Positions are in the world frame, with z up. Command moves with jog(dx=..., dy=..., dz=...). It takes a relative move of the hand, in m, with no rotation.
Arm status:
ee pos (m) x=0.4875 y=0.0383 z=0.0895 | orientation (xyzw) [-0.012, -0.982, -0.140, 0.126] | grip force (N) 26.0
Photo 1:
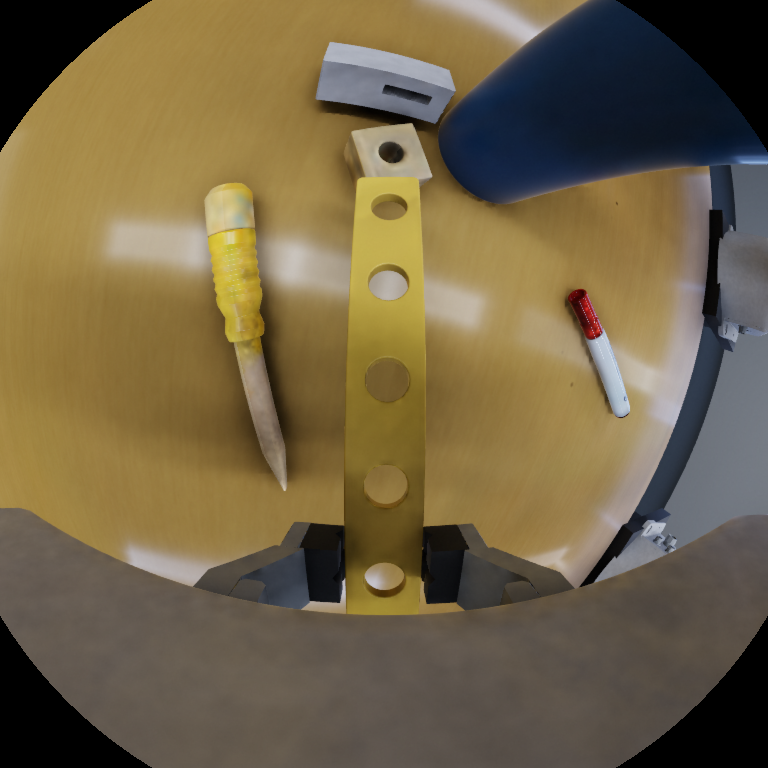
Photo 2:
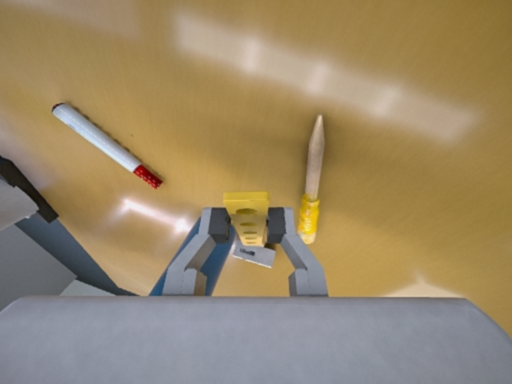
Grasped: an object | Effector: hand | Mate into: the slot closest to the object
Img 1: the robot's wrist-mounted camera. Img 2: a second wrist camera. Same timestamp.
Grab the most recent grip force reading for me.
26.0 N
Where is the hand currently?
x=0.4875 y=0.0383 z=0.0895
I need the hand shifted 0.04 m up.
jog(dx=0.0000, dy=0.0000, dz=0.0400)
